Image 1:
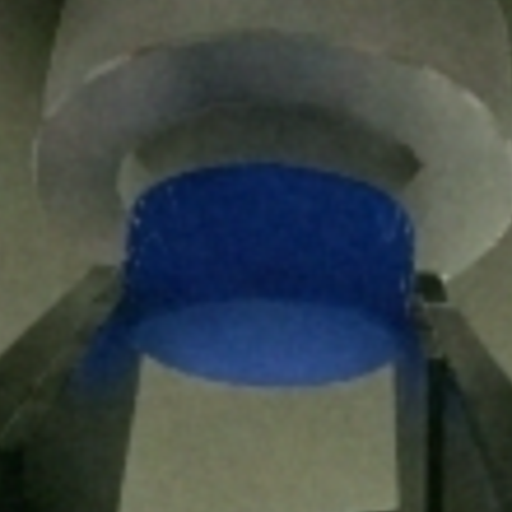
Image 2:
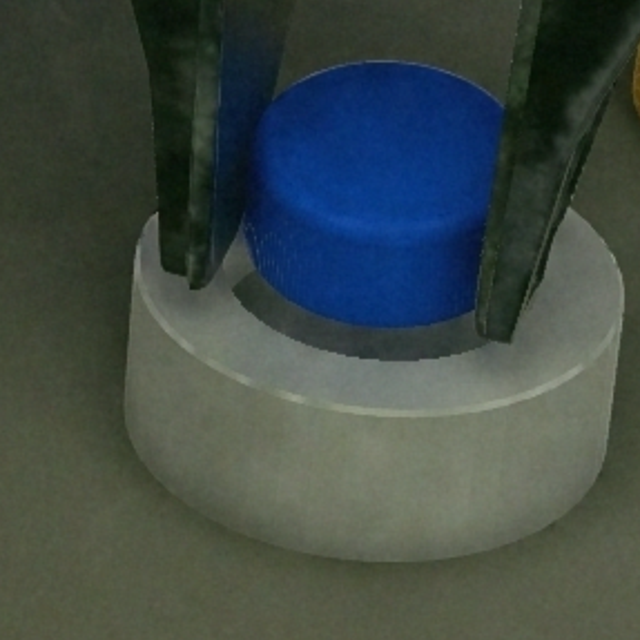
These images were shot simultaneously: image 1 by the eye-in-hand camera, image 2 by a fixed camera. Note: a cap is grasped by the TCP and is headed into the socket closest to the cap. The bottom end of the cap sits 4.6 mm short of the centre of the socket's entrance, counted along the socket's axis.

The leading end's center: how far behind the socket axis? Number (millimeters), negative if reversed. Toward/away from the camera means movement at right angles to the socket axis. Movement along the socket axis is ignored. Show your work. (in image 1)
Image 1: leading end at [271, 231], socket at [274, 198]
Image 2: leading end at [384, 234], socket at [380, 271]
Let g be the gap along the axis, d the offset away from image 1's camera, and s the offset to the right in image 1
s ≈ -0.2 mm
In image 1 it looks 3.6 mm out along the axis: 0.83 g + 0.56 d = 3.6
In image 2 it looks 4.1 mm out along the axis: 0.84 g - 0.53 d - 0.14 s = 4.1
Solving: g = 4.6 mm, d = -0.4 mm
=> -0.4

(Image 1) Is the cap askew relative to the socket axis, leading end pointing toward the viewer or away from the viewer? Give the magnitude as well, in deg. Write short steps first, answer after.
Leading end at [271, 231]
10 mm back along its center line: [266, 317]
If it were straight, that would be at [266, 311]
The difference has a component of 6.4 px away from the viewer
At about 4.62 px/mm, that's 6.4 / 4.62 = 1.4 mm
Its back end leans asin(1.4 / 10) = 8° that way, so its leading end points toward the viewer
=> 8 degrees toward

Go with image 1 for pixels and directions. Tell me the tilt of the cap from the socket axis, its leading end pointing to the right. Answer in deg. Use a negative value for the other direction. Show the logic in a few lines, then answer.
Leading end at [271, 231]
10 mm back along its center line: [266, 317]
If it were straight, that would be at [266, 311]
The difference has a component of 0.6 px to the right
At about 9.57 px/mm, that's 0.6 / 9.57 = 0.1 mm
Its back end leans asin(0.1 / 10) = 1° that way, so its leading end points to the left
=> -1
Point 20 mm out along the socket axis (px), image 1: [265, 359]
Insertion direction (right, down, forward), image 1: [0.03, -0.78, 0.63]
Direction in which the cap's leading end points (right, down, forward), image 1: [0.03, -0.86, 0.52]
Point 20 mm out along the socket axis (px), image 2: [396, 119]
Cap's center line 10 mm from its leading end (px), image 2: [388, 165]
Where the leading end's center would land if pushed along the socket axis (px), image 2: [380, 269]
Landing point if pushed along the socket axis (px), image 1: [273, 195]

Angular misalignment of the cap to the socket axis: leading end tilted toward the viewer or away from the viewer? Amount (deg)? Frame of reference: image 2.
8 degrees away

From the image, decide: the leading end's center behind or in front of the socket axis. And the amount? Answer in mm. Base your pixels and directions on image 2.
0.5 mm behind

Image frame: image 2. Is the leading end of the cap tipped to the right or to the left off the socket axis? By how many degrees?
2 degrees right

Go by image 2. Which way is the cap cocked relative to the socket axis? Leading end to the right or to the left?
Right
